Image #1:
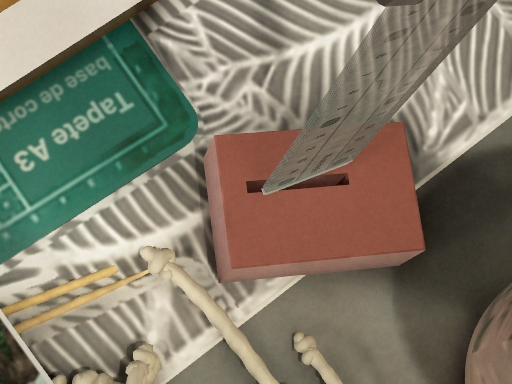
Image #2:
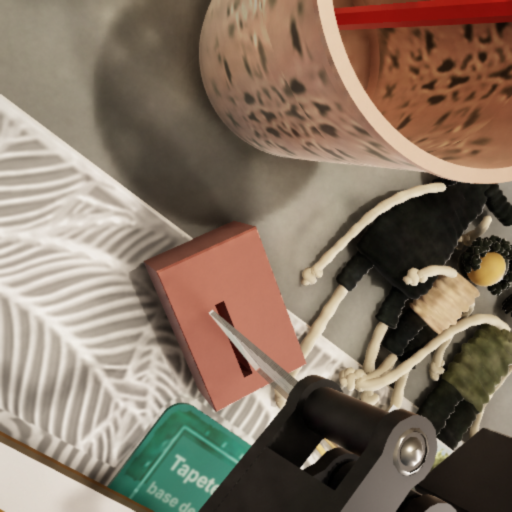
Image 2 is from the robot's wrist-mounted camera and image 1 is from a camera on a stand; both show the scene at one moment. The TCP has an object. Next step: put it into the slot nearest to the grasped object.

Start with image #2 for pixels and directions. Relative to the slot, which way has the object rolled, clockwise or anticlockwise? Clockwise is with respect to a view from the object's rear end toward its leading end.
anticlockwise
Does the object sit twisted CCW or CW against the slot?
It sits twisted 16° CCW.
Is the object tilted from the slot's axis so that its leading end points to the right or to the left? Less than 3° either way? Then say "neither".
neither
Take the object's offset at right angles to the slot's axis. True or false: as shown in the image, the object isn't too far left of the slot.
False
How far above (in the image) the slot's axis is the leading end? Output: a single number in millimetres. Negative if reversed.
+1.3
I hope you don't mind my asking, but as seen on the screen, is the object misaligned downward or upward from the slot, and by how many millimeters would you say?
Upward, 1.3 mm
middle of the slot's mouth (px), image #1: [298, 182]
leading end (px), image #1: [305, 176]
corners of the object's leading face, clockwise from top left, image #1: [260, 190], [346, 158], [349, 163], [263, 196]
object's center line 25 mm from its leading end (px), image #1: [326, 150]
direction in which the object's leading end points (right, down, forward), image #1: [-0.18, 0.27, 0.95]
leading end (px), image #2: [232, 338]
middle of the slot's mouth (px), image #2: [234, 339]
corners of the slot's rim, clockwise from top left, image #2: [215, 305], [223, 300], [252, 373], [244, 377]
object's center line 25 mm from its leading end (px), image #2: [254, 358]
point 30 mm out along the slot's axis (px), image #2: [263, 363]
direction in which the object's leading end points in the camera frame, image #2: [-0.33, -0.14, 0.93]
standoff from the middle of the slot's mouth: 2.7 mm
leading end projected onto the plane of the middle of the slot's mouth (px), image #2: [230, 336]
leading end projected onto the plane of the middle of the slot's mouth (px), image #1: [303, 179]
